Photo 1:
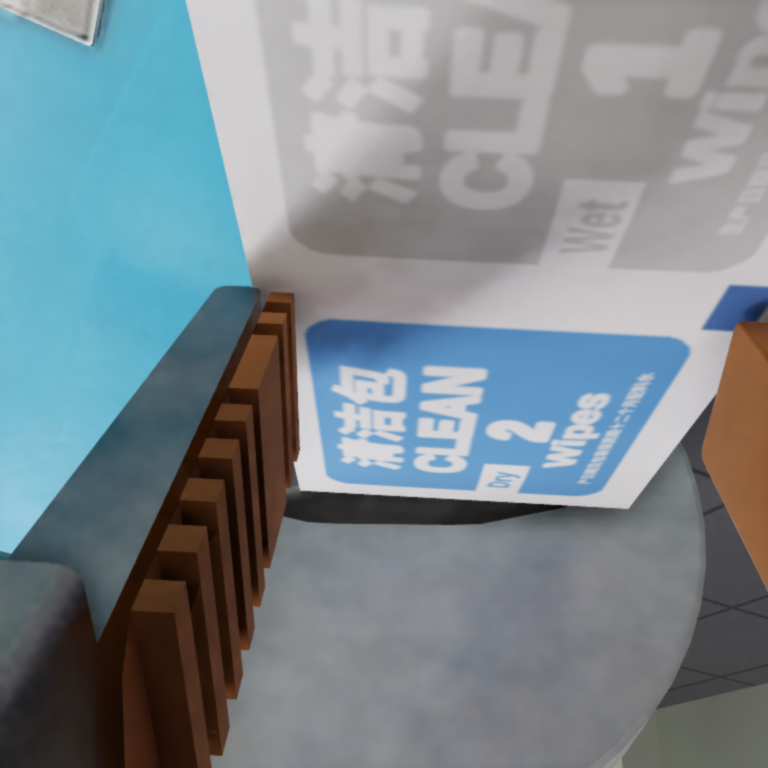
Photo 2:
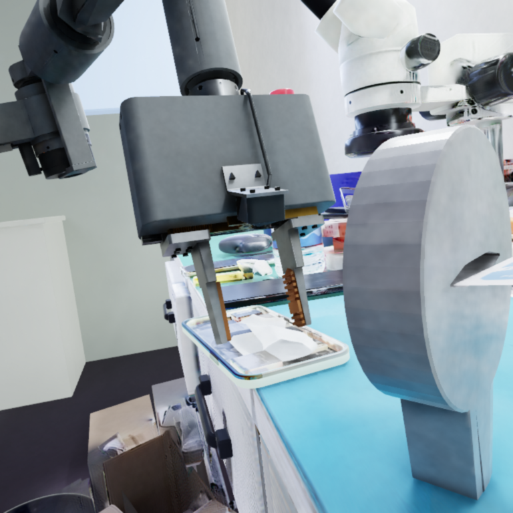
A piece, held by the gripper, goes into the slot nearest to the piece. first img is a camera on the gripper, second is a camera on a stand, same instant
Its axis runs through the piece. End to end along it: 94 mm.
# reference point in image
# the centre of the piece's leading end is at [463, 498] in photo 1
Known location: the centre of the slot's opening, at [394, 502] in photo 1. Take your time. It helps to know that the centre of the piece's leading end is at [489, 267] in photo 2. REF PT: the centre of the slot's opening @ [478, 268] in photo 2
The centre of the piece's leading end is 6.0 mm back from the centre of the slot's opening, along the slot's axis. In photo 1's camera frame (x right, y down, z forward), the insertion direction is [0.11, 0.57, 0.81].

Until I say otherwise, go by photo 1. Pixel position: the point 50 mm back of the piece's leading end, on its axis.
[518, 277]
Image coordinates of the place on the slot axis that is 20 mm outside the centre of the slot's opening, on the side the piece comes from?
[378, 431]
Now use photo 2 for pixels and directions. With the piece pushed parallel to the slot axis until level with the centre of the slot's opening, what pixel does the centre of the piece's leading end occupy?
[467, 267]
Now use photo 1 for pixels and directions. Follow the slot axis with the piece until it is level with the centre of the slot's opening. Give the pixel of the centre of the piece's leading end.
[464, 517]
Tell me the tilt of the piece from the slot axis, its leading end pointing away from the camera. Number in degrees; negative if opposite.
6
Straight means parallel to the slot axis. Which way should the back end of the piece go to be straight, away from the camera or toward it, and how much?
Away from the camera, 6 degrees.
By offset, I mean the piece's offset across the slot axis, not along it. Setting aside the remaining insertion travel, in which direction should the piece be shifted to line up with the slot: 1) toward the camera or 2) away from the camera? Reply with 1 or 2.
2
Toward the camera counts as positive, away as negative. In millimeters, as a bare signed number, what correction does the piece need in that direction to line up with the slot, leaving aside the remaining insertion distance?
-3.8
